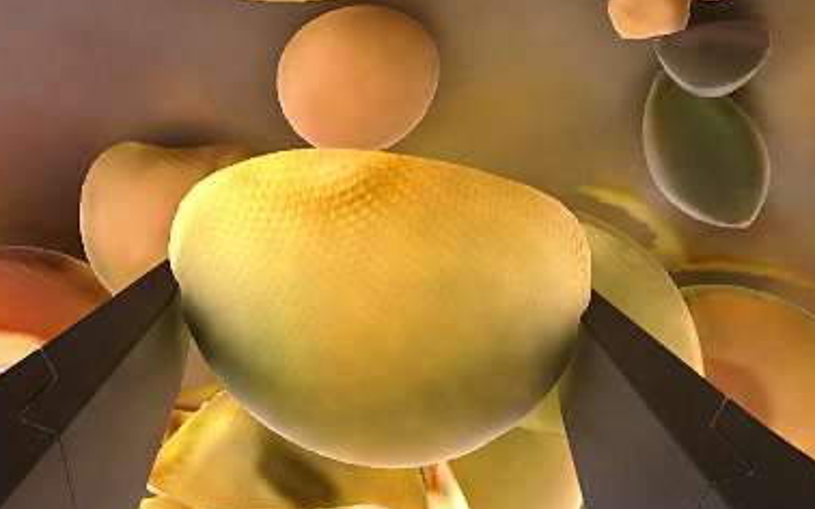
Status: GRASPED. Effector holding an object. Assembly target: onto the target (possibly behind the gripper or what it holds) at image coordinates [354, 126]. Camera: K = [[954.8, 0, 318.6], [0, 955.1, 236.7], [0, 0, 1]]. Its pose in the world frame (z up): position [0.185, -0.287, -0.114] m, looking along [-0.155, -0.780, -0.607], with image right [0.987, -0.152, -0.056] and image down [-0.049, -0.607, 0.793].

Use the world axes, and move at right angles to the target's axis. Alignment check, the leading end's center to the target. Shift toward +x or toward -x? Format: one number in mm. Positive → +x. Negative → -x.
-5
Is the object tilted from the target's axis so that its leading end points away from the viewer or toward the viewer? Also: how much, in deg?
4° toward
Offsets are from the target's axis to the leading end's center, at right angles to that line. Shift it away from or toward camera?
Away
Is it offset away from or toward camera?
Toward
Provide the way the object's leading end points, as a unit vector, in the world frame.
[0.02, 0.07, -1.00]
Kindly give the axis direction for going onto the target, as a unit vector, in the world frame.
[0.00, 0.00, -1.00]
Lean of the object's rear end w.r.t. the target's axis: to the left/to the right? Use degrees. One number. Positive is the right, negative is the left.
-1
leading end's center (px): (375, 260)
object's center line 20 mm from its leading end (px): (370, 377)
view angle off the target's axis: 46°
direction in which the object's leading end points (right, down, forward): [0.07, -0.83, 0.55]
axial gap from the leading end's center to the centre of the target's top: 35 mm
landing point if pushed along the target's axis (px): (379, 103)
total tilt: 4°
